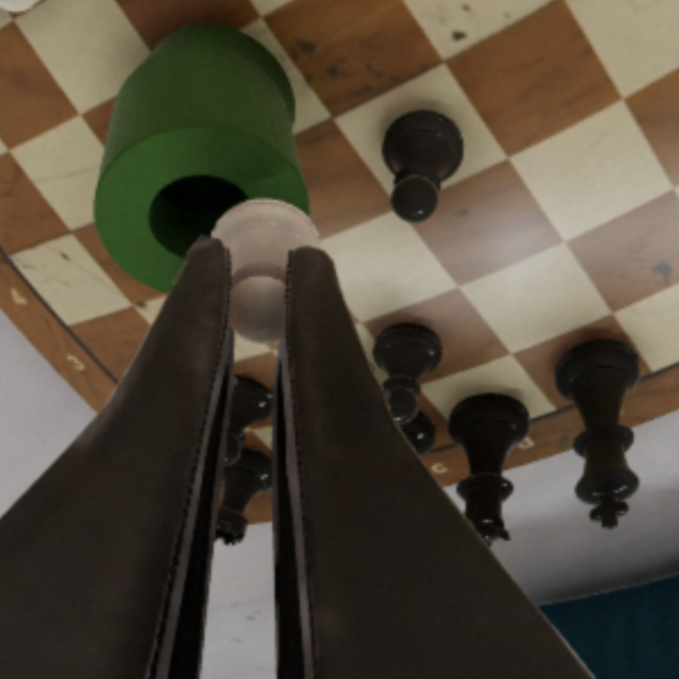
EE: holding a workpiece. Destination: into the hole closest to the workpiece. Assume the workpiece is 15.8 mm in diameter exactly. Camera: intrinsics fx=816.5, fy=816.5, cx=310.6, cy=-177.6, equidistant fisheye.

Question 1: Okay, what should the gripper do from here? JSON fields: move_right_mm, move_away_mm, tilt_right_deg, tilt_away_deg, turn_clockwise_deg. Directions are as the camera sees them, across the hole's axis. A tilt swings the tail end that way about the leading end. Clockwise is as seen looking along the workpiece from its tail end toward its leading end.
{"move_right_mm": -8.9, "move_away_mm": 2.3, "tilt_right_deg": 5, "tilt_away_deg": 13, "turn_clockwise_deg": 0}

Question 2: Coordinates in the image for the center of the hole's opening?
[201, 219]

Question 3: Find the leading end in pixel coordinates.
[265, 248]

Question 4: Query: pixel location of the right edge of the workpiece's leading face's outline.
[321, 245]

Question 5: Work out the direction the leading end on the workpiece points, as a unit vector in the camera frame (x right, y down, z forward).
[-0.03, 0.11, 0.99]

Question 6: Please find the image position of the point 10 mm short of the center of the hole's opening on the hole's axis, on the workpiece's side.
[202, 256]

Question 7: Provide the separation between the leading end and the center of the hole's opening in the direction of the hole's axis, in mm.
12.0

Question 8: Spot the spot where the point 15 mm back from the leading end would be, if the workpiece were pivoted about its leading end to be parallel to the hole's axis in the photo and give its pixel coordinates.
[275, 313]

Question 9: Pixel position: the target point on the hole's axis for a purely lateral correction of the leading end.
[203, 264]
